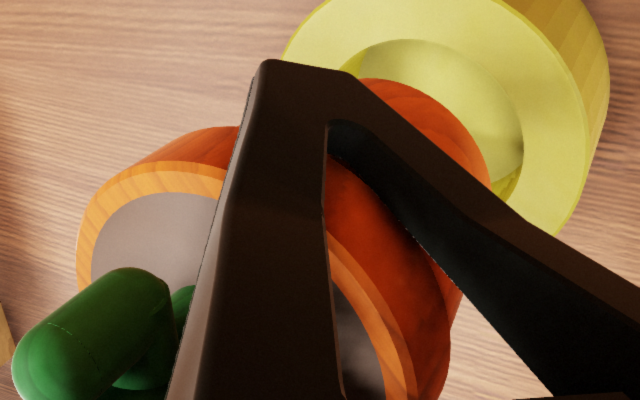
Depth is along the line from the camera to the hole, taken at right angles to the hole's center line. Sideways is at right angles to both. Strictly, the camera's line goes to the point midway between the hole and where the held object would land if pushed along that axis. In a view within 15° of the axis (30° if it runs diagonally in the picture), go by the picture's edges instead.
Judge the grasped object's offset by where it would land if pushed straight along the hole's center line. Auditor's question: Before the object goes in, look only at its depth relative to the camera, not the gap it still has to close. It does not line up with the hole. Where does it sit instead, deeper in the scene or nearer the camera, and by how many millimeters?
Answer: Nearer the camera, 6.6 mm

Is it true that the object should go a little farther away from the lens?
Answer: Yes

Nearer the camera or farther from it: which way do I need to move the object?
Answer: Farther from it.

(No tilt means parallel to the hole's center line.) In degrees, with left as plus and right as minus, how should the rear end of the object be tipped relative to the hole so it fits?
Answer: -3.5°
